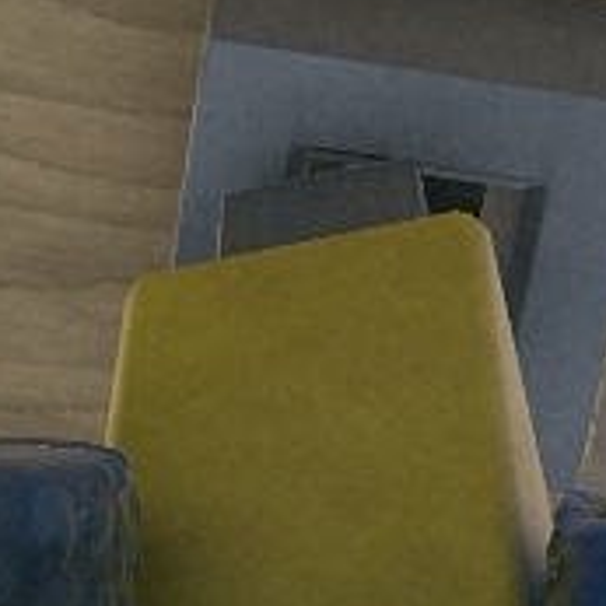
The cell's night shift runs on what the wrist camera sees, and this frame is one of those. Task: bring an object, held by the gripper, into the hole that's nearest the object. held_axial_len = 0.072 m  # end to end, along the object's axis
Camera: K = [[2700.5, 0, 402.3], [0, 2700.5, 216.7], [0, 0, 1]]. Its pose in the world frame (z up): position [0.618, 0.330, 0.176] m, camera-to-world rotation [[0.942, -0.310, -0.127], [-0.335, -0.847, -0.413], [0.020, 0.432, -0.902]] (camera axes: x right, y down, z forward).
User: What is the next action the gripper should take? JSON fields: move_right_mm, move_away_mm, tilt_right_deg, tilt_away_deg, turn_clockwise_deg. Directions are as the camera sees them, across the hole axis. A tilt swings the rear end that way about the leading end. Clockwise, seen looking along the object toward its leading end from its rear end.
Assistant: {"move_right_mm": 3.7, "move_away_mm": 2.9, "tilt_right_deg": 0, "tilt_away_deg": 0, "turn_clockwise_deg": 22}
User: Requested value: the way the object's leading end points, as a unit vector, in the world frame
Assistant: [0.00, 0.00, -1.00]
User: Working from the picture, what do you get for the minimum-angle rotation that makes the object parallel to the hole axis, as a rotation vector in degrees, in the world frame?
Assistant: [0, 0, 0]
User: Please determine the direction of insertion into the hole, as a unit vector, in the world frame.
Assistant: [0.00, 0.00, -1.00]
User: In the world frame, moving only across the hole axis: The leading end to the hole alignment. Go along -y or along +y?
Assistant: -y
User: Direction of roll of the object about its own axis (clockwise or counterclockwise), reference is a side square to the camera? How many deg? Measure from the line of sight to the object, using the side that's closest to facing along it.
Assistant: Counterclockwise, 12 deg
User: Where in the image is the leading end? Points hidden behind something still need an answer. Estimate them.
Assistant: [339, 242]
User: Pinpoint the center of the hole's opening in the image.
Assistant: [398, 278]
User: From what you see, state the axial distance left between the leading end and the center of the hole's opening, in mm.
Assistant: 0.6 mm
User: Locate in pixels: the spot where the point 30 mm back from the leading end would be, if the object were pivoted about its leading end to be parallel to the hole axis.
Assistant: [338, 498]
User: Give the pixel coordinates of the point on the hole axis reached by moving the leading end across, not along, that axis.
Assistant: [399, 283]
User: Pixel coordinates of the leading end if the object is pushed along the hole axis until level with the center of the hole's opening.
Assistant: [339, 237]
